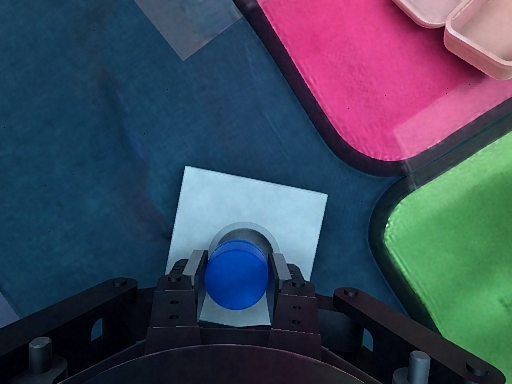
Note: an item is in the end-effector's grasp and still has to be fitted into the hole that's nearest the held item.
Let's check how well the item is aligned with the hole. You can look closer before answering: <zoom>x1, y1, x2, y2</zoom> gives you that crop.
<zoom>180, 210, 310, 340</zoom>
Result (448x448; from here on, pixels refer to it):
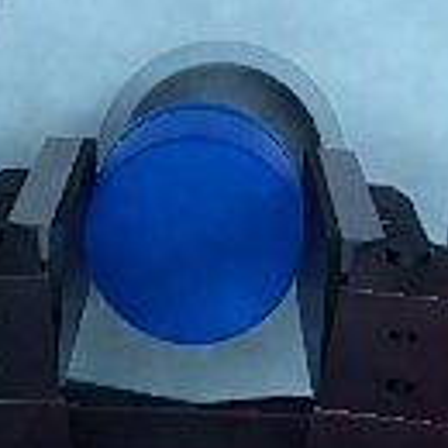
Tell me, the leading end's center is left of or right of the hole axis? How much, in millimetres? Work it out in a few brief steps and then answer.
Leading end at (198, 200), hole at (220, 165)
Gap along the axis ≈ 20.5 mm
Pushed straight in, it lands at (201, 165)
Its miss has a component of 19.2 px left
Scale that way ≈ 6.29 px/mm
Offset = 19.2 / 6.29 = 3.1 mm
Answer: left, 3.1 mm
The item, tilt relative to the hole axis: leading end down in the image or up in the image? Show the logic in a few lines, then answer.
Leading end at (198, 200)
10 mm back along its center line: (196, 226)
If it were straight, that would be at (196, 220)
The difference has a component of 5.9 px down in the image
At about 7.23 px/mm, that's 5.9 / 7.23 = 0.8 mm
Its back end leans asin(0.8 / 10) = 5° that way, so its leading end points up in the image
Answer: up
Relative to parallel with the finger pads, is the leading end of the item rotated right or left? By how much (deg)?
0 degrees
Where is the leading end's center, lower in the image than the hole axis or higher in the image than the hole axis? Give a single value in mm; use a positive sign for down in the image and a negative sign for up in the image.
0.1
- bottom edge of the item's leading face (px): (198, 299)
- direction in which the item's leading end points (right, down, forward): [-0.03, -0.15, 0.99]
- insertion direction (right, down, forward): [-0.02, -0.07, 1.00]
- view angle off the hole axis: 14 degrees
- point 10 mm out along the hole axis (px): (220, 181)
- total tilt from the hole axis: 5 degrees
